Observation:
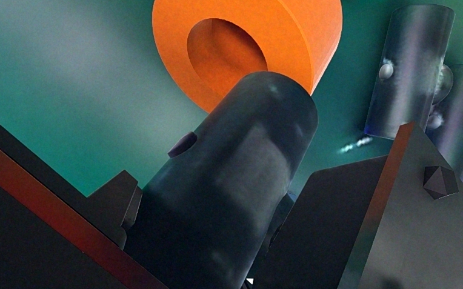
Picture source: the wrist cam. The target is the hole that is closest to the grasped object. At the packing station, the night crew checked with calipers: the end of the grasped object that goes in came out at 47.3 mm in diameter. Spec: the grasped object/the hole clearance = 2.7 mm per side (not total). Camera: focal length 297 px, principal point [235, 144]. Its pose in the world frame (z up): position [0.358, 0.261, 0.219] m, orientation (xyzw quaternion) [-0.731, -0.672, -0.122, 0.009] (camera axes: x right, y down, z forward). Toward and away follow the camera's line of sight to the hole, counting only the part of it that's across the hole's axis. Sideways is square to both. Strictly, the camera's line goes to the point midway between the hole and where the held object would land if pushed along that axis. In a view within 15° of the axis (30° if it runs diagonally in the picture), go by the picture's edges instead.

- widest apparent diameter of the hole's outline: 95 px
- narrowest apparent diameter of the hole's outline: 66 px

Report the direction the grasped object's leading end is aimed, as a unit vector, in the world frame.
[-0.50, 0.62, -0.60]

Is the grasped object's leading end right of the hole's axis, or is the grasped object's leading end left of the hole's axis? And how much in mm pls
36.3 mm right

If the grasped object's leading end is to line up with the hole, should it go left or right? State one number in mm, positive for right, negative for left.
-36.3
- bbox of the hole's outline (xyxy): [186, 18, 268, 100]

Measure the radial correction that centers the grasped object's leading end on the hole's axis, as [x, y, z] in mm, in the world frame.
[-17.8, -30.0, -16.0]
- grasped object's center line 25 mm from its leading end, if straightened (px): [252, 144]
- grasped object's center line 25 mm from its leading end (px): [253, 141]
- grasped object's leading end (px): [274, 110]
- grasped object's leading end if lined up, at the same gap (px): [210, 80]

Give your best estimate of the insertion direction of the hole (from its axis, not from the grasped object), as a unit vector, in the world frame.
[-0.56, 0.62, -0.55]
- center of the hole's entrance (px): [225, 63]
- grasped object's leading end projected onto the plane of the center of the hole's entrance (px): [286, 90]
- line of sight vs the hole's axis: 45.9°
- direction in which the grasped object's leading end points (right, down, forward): [0.46, -0.64, 0.61]
